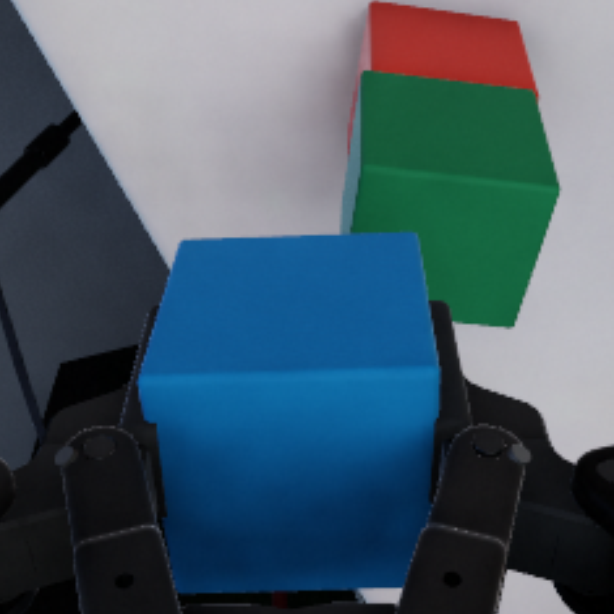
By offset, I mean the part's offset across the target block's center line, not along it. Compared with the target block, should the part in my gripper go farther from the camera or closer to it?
It should go farther from the camera.
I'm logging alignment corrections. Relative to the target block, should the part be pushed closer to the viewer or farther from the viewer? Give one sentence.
It should be pushed farther from the viewer.
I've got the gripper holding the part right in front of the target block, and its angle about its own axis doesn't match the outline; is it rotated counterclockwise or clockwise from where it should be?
It's rotated 9° counterclockwise from where it should be.
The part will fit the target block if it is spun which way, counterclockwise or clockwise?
clockwise
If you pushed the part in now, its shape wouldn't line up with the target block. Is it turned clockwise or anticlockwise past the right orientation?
It's turned anticlockwise past it.
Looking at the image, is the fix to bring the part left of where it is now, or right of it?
The fix is to bring it right.
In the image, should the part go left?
No
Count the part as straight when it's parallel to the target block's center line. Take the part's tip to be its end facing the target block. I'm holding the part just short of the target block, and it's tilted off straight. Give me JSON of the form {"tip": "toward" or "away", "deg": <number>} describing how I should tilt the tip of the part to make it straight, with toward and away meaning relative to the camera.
{"tip": "toward", "deg": 11}
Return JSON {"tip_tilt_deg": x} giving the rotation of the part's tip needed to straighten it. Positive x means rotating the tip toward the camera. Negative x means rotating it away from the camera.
{"tip_tilt_deg": 11}
